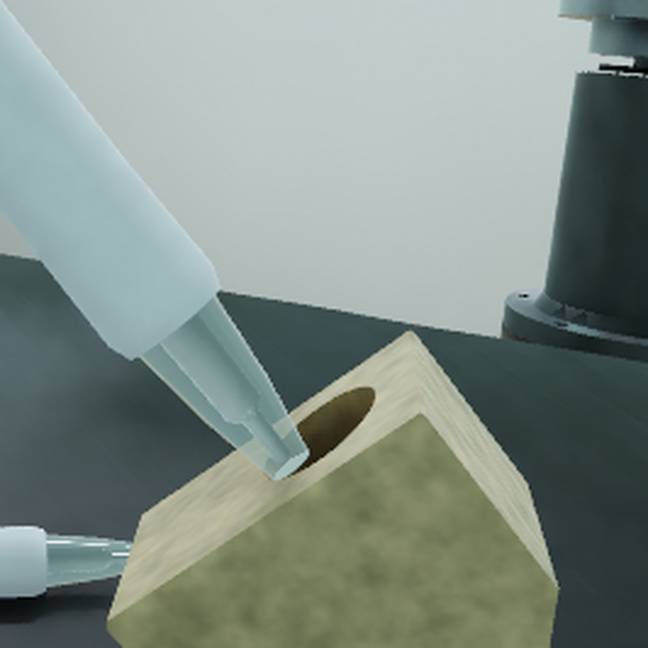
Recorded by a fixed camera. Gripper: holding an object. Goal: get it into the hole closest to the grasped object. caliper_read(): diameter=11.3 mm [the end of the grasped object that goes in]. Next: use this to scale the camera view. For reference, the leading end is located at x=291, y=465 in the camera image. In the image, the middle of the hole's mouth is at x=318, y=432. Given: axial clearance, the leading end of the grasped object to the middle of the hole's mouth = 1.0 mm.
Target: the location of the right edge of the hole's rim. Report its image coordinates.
x=373, y=388

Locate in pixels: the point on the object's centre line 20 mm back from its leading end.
x=153, y=296

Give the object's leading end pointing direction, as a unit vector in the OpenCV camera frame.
[0.61, 0.75, 0.25]

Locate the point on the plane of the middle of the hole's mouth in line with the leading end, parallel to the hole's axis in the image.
x=297, y=473

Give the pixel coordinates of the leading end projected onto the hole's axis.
x=313, y=425

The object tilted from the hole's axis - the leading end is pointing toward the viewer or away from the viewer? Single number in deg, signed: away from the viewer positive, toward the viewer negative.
-3.9

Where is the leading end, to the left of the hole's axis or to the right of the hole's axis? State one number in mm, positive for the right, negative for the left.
-4

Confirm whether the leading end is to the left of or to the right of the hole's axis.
Left

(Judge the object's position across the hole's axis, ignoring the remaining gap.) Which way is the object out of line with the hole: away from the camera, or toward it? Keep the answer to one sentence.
It is out of line toward the camera.

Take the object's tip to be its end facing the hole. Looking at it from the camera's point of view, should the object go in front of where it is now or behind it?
behind
